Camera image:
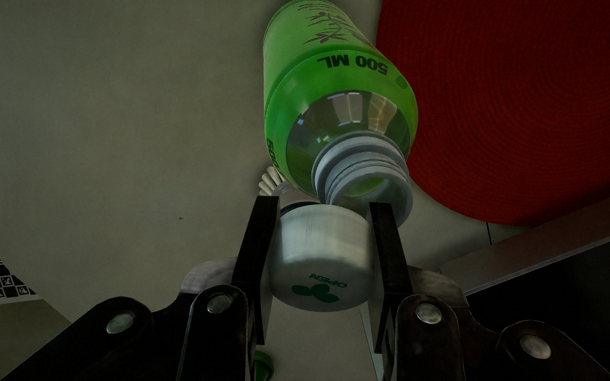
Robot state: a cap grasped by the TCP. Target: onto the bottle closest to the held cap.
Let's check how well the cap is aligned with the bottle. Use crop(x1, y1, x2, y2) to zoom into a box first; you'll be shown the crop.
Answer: crop(190, 71, 500, 381)
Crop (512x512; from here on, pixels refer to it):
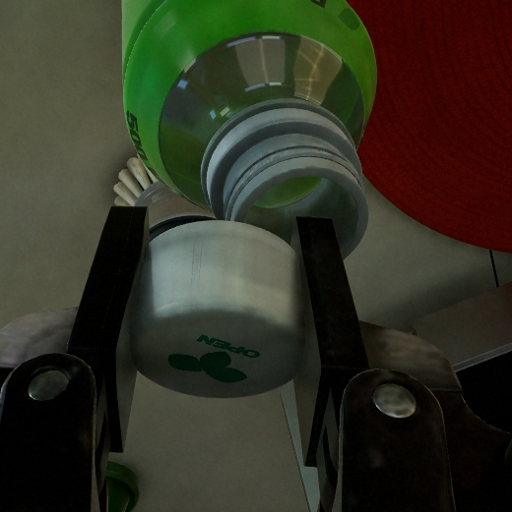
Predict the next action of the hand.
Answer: Swing the cap's tail end 11° right and 11° to the near side, pivoting on its leading end. Shift the cap 16.4 mm right. Then guide it straight on.
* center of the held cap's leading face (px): (219, 272)
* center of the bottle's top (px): (301, 226)
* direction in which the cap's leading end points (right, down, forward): [0.05, -0.72, 0.69]
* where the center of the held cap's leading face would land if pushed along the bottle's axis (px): (215, 252)
